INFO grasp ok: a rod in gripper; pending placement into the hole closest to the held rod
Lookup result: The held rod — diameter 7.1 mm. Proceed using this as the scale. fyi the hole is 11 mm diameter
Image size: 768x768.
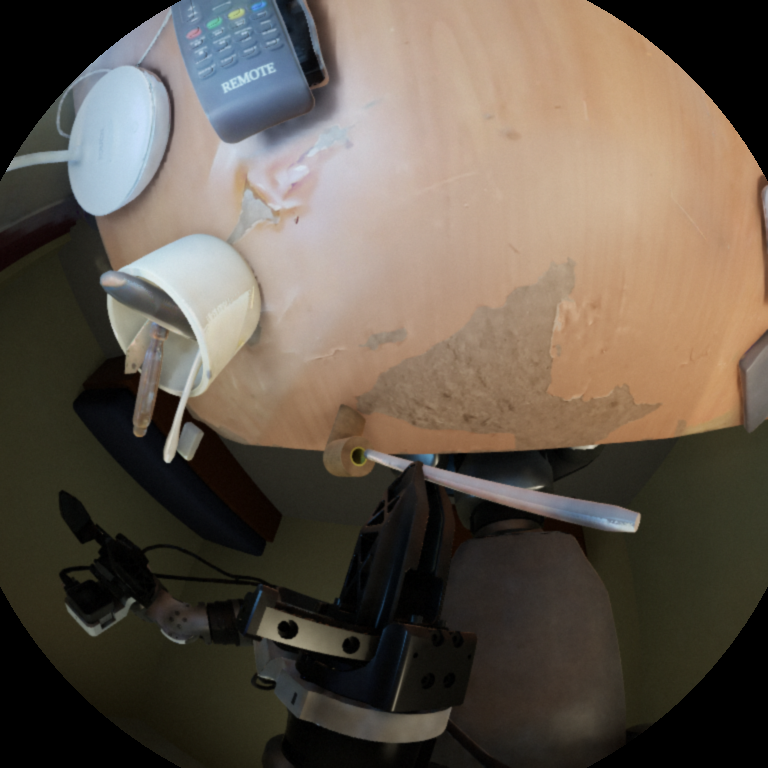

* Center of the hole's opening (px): [359, 456]
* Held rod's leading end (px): [368, 453]
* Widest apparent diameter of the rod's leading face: 10 px
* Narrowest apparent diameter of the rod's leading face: 10 px
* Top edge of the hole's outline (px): [358, 448]
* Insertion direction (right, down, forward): [-0.57, 0.25, 0.78]
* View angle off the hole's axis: 31°
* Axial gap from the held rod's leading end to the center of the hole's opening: 2.6 mm
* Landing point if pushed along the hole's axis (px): [366, 454]
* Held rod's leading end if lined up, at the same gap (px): [360, 456]

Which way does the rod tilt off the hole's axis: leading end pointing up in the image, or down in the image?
Up

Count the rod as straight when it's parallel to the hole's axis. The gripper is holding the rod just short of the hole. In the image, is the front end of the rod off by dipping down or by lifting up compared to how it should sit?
up

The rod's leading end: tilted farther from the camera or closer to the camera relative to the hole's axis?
Farther

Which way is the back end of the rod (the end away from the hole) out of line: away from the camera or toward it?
Toward it

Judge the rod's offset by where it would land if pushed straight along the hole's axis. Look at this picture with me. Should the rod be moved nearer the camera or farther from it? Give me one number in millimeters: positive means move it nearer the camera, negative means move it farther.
+6.2 mm

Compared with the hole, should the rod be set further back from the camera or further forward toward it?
Further forward
